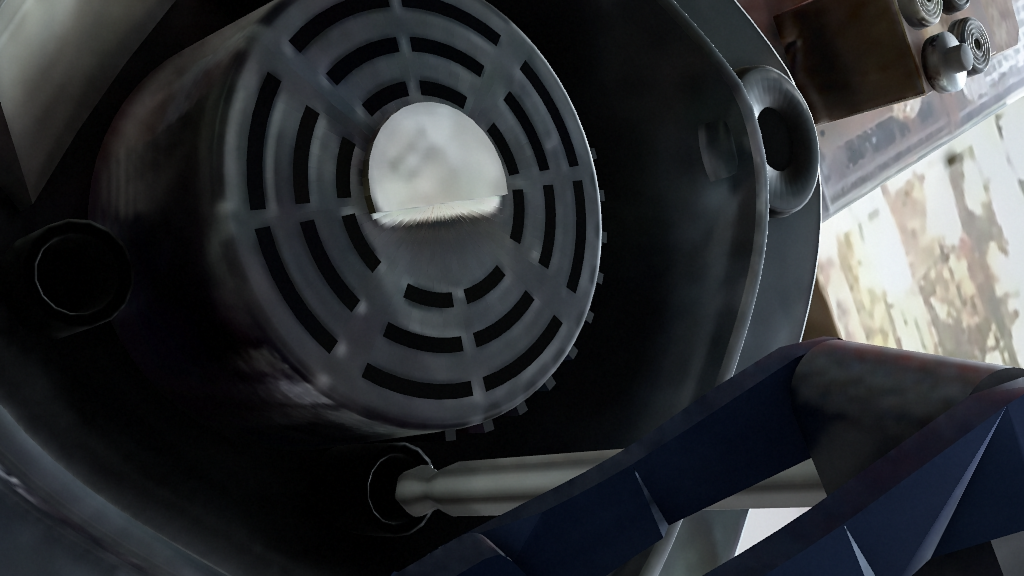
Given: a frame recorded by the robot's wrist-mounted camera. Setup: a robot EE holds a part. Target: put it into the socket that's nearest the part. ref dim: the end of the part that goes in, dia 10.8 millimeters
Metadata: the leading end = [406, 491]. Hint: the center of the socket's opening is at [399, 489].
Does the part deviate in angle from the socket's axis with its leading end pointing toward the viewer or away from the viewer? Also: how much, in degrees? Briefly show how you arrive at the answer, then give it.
Leading end at [406, 491]
30 mm back along its center line: [503, 486]
If it were straight, that would be at [494, 493]
The difference has a component of 9.2 px away from the viewer
At about 4.05 px/mm, that's 9.2 / 4.05 = 2.3 mm
Its back end leans asin(2.3 / 30) = 4° that way, so its leading end points toward the viewer
=> 4° toward
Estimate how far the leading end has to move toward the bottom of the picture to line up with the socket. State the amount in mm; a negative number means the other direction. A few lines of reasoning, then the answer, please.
Leading end at [406, 491], socket at [399, 489]
Gap along the axis ≈ 2.9 mm
Pushed straight in, it lands at [399, 491]
Its miss has a component of 2.0 px toward the bottom of the picture
Scale that way ≈ 4.74 px/mm
Offset = 2.0 / 4.74 = 0.4 mm
=> -0.4
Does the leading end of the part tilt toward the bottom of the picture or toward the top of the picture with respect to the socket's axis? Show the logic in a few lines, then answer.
Leading end at [406, 491]
30 mm back along its center line: [503, 486]
If it were straight, that would be at [494, 493]
The difference has a component of 7.4 px toward the top of the picture
At about 5.29 px/mm, that's 7.4 / 5.29 = 1.4 mm
Its back end leans asin(1.4 / 30) = 3° that way, so its leading end points toward the bottom of the picture
=> down
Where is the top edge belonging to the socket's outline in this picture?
[401, 452]
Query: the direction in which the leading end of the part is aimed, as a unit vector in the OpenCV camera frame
[-0.69, 0.16, 0.70]
